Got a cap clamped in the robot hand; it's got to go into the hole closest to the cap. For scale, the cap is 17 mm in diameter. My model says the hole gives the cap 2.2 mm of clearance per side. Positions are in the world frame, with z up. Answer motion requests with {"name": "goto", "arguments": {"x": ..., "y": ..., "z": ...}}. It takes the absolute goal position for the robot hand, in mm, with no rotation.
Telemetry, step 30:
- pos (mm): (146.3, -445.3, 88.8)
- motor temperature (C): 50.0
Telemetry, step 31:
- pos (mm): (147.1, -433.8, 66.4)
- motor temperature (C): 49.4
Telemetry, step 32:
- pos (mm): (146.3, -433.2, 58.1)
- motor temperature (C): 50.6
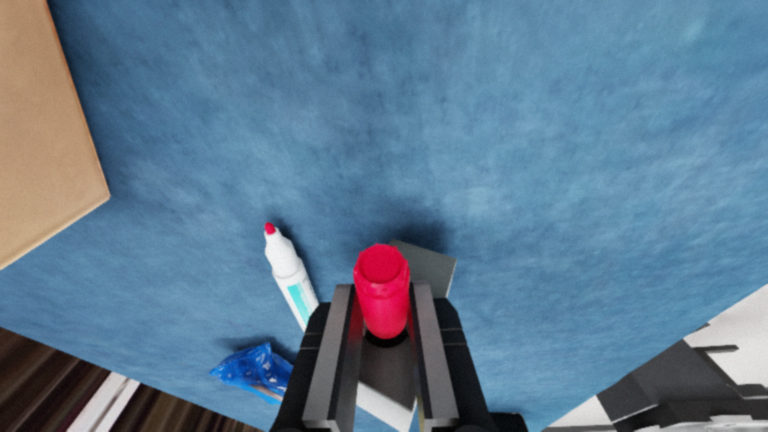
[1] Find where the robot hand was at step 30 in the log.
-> (146.3, -445.3, 88.8)

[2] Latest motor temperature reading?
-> 50.6 C
